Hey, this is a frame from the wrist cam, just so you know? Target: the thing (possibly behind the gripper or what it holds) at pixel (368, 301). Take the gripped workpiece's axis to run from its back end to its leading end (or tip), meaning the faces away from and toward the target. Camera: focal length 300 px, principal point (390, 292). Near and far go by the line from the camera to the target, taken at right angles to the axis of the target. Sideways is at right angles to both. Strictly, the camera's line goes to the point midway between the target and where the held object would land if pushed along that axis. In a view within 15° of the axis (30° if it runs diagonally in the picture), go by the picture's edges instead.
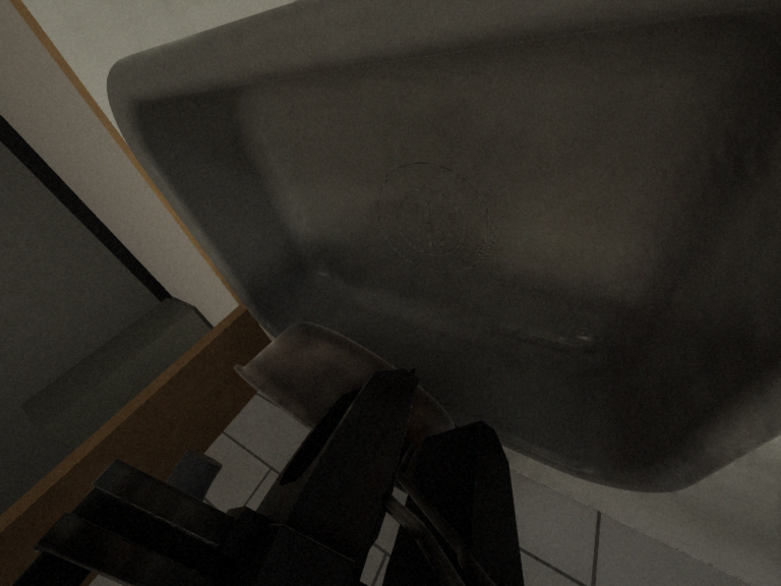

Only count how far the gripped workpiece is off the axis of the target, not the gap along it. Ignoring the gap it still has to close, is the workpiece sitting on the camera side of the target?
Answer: No

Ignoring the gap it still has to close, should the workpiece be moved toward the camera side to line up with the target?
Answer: Yes

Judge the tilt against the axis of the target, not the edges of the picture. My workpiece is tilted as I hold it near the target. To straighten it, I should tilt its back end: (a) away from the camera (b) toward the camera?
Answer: b

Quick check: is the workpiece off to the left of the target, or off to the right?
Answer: It's off to the right.
